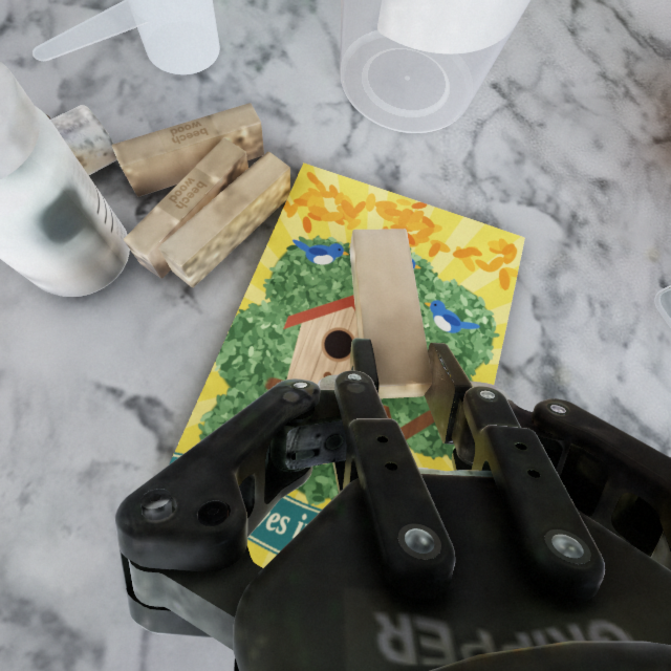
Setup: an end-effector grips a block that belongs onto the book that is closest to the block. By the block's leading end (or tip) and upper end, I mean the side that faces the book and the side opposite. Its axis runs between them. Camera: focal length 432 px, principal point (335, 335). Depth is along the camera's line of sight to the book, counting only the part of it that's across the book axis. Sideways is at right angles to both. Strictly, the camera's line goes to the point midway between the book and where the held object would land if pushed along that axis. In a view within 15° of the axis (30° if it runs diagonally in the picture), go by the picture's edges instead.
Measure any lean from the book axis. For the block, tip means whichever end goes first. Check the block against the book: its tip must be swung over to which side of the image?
Left
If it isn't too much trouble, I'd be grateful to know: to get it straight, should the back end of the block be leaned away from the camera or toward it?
Toward
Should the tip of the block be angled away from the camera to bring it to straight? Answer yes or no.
yes
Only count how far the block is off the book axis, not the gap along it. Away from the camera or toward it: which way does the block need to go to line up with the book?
toward
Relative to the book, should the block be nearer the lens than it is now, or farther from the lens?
Nearer
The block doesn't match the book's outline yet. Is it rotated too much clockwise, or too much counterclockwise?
It's rotated too much counterclockwise.
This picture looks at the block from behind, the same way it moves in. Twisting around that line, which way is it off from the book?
Counterclockwise.
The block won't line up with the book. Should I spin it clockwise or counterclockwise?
Spin it 21° clockwise.
